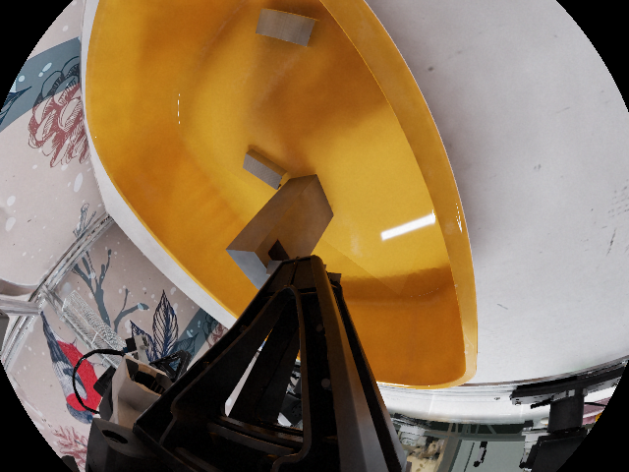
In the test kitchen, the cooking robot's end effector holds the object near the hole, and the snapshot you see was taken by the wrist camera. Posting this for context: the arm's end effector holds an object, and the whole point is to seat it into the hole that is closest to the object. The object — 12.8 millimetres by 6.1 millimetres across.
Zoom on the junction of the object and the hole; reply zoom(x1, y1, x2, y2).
zoom(220, 180, 370, 330)
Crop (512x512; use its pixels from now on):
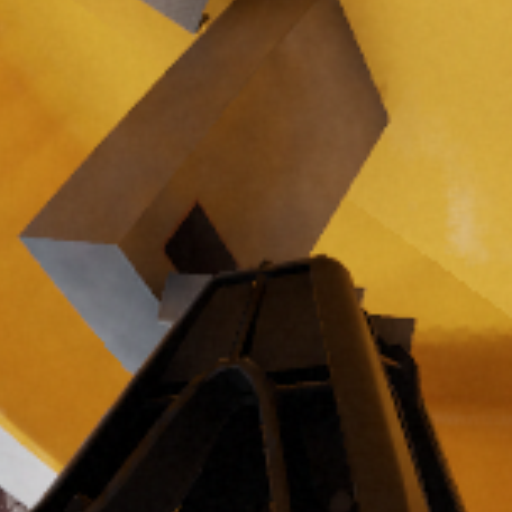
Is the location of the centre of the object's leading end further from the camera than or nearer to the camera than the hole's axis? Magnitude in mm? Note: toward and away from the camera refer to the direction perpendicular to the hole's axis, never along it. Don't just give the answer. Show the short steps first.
Leading end at [196, 311], hole at [208, 267]
Gap along the axis ≈ 1.2 mm
Pushed straight in, it lands at [188, 310]
Its miss has a component of 14.9 px nearer to the camera
Scale that way ≈ 5.4 px/mm
Offset = 14.9 / 5.4 = 2.8 mm
So: 2.8 mm nearer
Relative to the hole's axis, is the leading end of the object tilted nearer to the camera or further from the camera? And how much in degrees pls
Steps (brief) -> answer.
Leading end at [196, 311]
20 mm back along its center line: [335, 326]
If it were straight, that would be at [333, 329]
The difference has a component of 1.9 px further from the camera
At about 5.01 px/mm, that's 1.9 / 5.01 = 0.4 mm
Its rear end leans asin(0.4 / 20) = 1° that way, so its leading end points nearer to the camera
So: 1 deg nearer
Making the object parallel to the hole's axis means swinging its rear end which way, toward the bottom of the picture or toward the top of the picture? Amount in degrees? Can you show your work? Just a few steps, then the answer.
Leading end at [196, 311]
20 mm back along its center line: [335, 326]
If it were straight, that would be at [333, 329]
The difference has a component of 2.8 px toward the top of the picture
At about 9.2 px/mm, that's 2.8 / 9.2 = 0.3 mm
Its rear end leans asin(0.3 / 20) = 1° that way, so its leading end points toward the bottom of the picture
So: 1 deg down
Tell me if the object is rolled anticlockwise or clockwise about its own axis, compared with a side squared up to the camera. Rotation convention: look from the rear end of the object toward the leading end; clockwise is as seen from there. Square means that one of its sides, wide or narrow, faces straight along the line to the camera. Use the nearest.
clockwise
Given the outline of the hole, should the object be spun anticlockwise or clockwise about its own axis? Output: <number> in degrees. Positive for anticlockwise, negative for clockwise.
-25
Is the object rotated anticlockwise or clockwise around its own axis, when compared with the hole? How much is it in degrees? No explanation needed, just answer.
25 deg anticlockwise
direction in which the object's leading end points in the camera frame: [-0.84, 0.01, 0.54]
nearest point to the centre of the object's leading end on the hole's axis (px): [215, 267]
